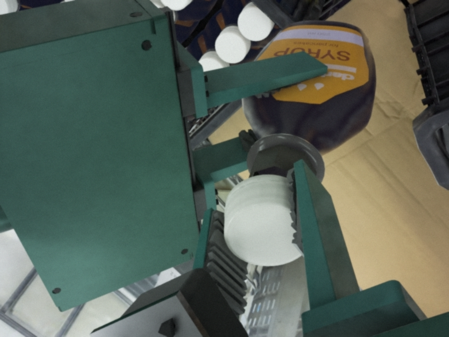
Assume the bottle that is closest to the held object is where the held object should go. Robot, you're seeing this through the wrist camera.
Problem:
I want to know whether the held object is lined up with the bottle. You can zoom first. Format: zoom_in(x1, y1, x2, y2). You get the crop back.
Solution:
zoom_in(210, 130, 350, 270)
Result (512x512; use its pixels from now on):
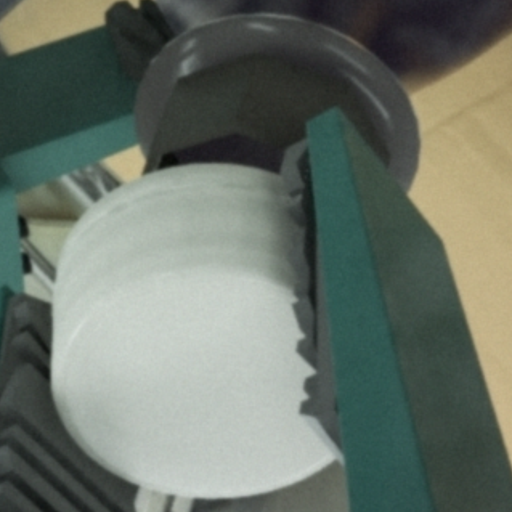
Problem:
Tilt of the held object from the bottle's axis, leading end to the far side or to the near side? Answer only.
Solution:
Far side
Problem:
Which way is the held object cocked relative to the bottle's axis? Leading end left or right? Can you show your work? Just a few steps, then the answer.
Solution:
Leading end at (208, 282)
10 mm back along its center line: (211, 339)
If it were straight, that would be at (188, 341)
The difference has a component of 20.8 px right
At about 8.68 px/mm, that's 20.8 / 8.68 = 2.4 mm
Its rear end leans asin(2.4 / 10) = 14° that way, so its leading end points left
Answer: Left
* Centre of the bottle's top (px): (248, 222)
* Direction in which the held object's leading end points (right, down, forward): [0.05, -0.59, 0.80]
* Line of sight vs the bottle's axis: 44°
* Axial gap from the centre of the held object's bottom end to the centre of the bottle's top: 12.2 mm
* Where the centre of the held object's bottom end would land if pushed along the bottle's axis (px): (231, 215)
